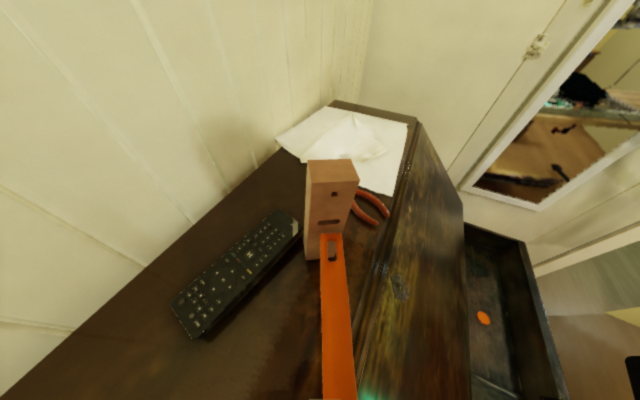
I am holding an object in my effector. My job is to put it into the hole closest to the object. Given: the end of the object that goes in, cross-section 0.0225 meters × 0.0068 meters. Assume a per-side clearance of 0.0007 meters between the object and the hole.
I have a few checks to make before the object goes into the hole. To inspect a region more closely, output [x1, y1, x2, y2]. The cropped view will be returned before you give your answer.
[250, 180, 390, 320]
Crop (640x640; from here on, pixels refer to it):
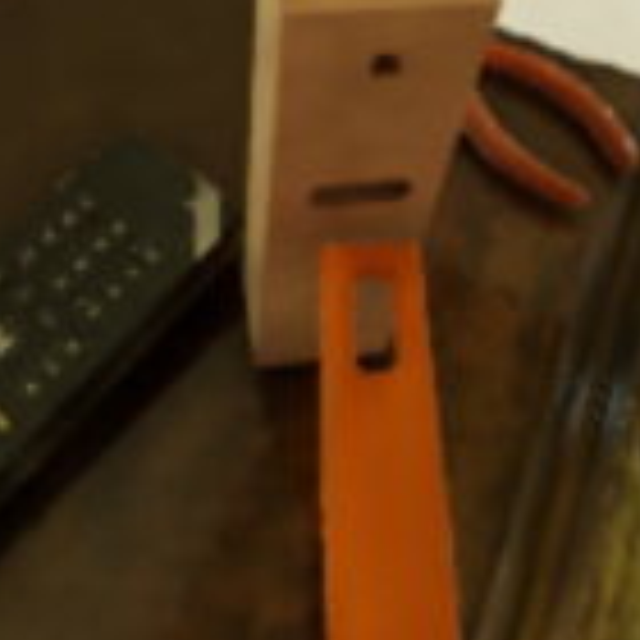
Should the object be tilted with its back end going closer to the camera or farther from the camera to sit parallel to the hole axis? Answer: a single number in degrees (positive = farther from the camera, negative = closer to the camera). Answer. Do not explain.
7
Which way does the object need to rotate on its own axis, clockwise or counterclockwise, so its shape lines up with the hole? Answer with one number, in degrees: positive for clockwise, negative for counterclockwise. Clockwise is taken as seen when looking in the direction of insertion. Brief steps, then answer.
Across its leading end, its midline runs from [320, 248] to [418, 245]
Matched to the hole, that would run from [320, 245] to [417, 249]
So it's rolled about 6° counterclockwise
So: 6
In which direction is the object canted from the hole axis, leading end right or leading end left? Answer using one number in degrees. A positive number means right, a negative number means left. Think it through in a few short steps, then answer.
Leading end at [369, 247]
50 mm back along its center line: [384, 471]
If it were straight, that would be at [422, 477]
The difference has a component of 35.3 px left
At about 5.41 px/mm, that's 35.3 / 5.41 = 6.5 mm
Its back end leans asin(6.5 / 50) = 7° that way, so its leading end points right
So: 7
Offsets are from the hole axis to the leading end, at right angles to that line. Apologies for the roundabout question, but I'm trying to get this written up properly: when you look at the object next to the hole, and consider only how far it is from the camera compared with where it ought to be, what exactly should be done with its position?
Move it closer to the camera
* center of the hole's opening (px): [359, 193]
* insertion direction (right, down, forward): [-0.16, -0.74, 0.65]
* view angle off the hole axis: 57°
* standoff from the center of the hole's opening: 8.6 mm
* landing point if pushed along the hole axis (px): [361, 215]
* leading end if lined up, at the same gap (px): [367, 226]
